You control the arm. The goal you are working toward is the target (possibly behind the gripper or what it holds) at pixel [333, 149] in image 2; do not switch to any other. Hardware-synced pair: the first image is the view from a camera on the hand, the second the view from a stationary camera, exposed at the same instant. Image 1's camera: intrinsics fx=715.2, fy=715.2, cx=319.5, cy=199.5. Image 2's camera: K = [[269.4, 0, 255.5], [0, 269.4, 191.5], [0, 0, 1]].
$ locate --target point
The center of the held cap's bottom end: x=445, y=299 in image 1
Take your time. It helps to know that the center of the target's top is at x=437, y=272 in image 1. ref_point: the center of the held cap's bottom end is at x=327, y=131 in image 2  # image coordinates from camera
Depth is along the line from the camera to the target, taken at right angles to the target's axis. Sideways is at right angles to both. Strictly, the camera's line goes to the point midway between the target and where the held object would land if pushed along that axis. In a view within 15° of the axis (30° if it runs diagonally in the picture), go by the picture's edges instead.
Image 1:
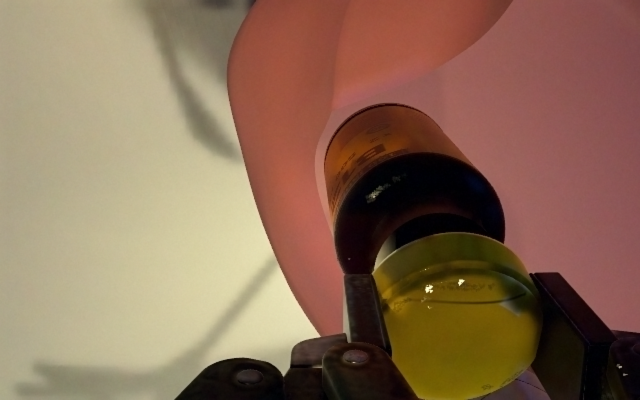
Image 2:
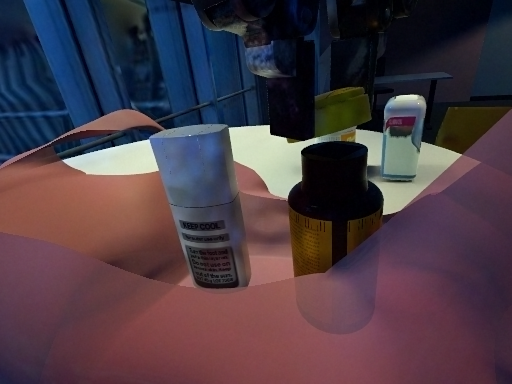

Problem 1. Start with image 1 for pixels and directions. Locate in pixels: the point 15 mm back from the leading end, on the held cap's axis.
x=458, y=345
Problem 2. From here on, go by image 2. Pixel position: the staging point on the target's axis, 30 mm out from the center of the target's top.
x=333, y=85
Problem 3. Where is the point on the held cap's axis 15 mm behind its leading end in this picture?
x=320, y=100
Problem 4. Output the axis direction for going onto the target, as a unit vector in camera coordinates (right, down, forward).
[0.12, 0.90, 0.42]
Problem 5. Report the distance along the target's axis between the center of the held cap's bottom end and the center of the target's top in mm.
9.2 mm
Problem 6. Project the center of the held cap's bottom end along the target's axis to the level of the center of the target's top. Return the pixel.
x=327, y=149
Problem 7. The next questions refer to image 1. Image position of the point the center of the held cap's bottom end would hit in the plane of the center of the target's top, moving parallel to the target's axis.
x=438, y=283
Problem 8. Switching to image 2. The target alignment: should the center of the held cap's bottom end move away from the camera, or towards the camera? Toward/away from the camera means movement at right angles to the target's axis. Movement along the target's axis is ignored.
towards
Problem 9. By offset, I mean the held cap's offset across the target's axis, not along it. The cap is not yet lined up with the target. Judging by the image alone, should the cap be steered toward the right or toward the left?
Toward the right
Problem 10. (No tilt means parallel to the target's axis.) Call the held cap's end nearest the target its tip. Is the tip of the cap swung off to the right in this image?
Yes.
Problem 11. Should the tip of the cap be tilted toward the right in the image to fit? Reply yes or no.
no
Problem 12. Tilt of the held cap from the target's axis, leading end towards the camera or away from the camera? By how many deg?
towards, 9°
